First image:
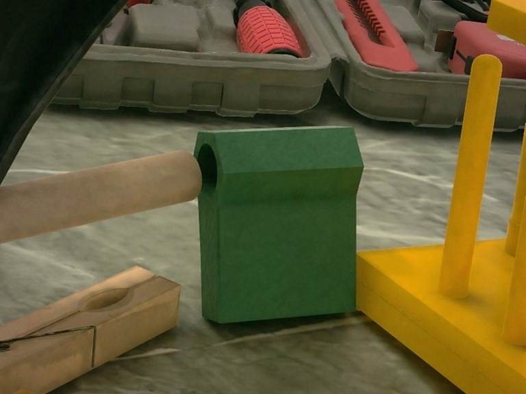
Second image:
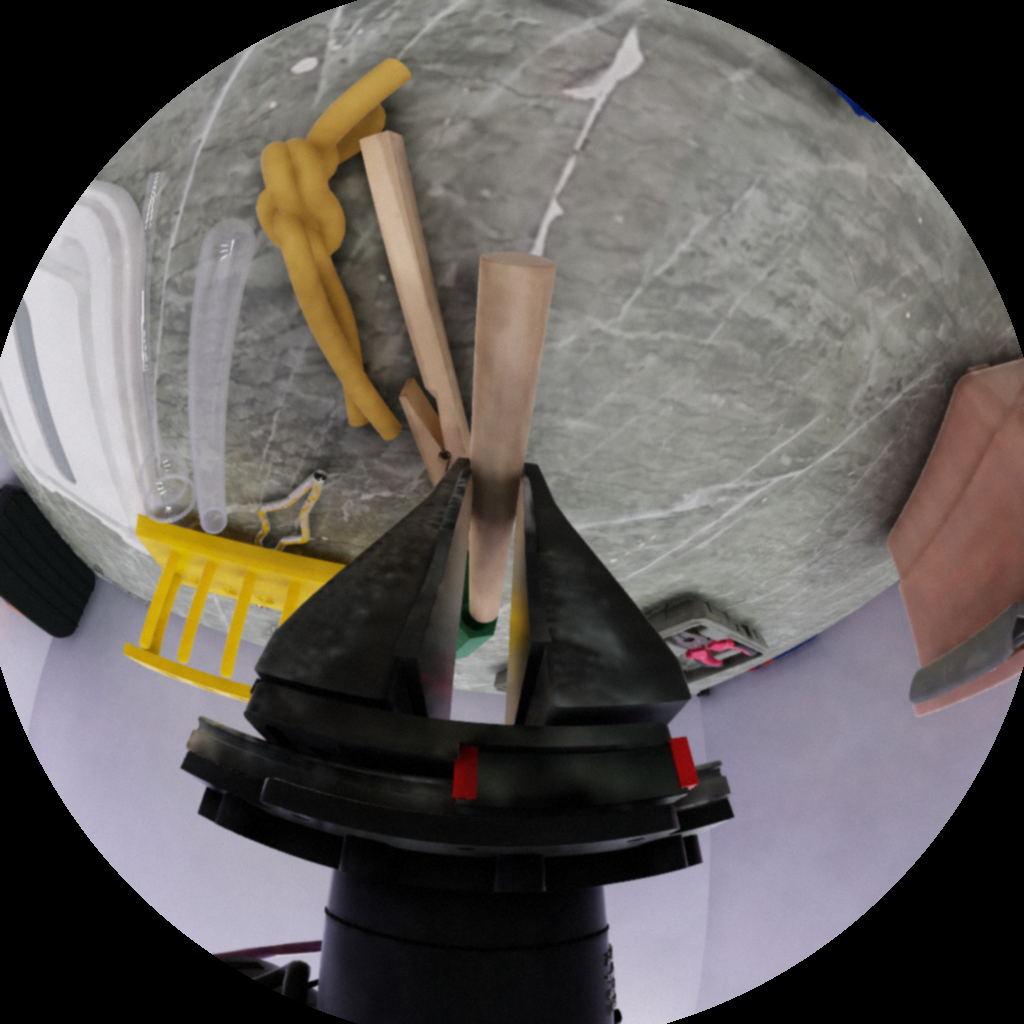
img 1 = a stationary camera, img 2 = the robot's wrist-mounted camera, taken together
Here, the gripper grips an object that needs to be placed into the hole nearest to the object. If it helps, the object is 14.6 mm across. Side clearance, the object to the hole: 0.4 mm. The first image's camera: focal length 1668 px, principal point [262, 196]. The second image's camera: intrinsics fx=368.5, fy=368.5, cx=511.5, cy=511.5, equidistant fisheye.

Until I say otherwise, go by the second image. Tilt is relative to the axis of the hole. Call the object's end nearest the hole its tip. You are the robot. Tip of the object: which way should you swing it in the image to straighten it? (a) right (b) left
b
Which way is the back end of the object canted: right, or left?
It's canted left.
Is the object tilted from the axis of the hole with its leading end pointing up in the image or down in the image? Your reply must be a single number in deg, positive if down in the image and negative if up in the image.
0
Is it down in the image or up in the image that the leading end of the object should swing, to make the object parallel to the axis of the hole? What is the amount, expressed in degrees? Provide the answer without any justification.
0°
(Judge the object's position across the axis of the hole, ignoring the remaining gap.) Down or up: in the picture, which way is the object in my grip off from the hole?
up
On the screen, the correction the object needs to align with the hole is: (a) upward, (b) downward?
(b) downward
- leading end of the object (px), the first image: [185, 175]
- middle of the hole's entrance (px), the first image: [206, 170]
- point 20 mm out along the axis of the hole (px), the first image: [139, 174]
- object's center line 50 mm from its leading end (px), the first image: [38, 206]
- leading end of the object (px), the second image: [484, 609]
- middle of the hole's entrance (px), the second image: [476, 616]
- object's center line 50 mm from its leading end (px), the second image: [489, 552]
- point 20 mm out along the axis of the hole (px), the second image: [491, 600]
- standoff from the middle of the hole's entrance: 5.4 mm
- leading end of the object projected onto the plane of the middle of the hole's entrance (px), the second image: [480, 613]
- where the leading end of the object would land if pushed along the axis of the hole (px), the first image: [203, 174]
